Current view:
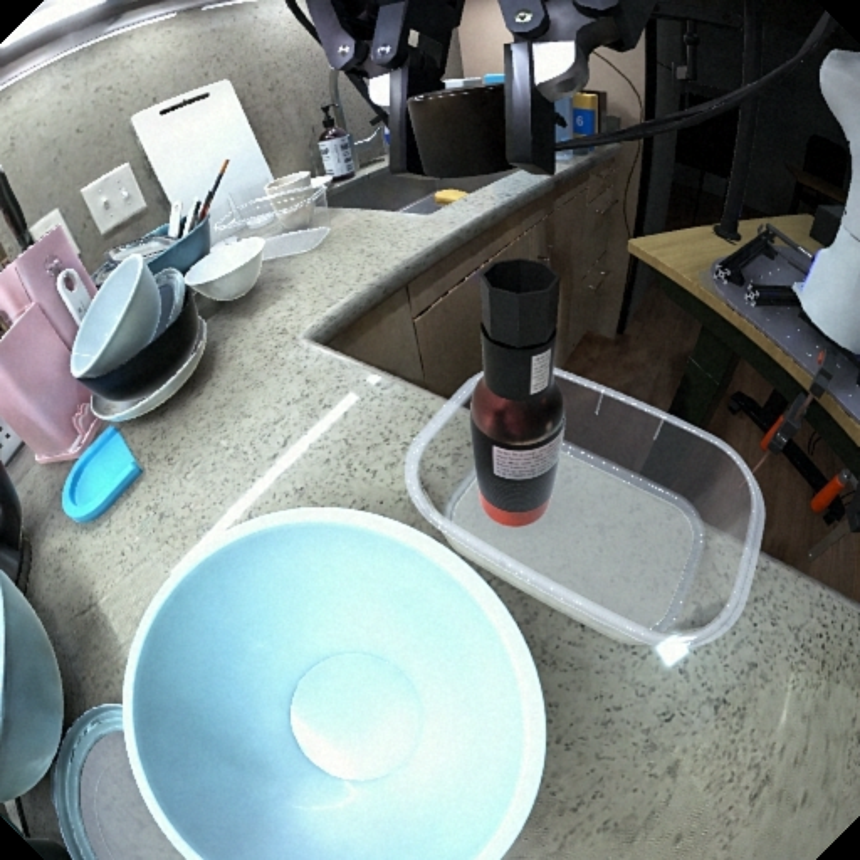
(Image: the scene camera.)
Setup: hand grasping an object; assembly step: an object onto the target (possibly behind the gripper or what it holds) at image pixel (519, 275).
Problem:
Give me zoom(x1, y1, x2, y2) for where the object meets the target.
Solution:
zoom(350, 0, 650, 300)
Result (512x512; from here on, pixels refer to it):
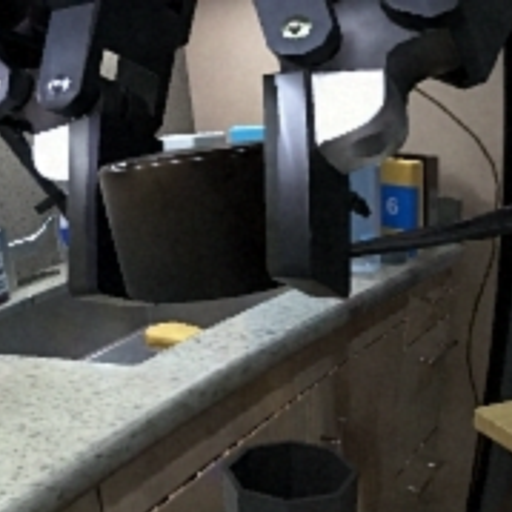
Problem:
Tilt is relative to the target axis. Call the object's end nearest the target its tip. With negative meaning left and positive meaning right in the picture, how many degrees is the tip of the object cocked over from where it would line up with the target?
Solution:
5°
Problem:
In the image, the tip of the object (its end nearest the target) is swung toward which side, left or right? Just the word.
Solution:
right
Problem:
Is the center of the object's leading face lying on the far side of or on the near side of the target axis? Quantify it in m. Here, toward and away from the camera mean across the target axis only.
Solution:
far side, 0.0021 m
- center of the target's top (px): (289, 468)
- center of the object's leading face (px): (219, 278)
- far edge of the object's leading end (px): (221, 261)
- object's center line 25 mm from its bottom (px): (192, 153)
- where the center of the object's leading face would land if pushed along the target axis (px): (233, 464)
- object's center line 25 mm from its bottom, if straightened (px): (206, 151)
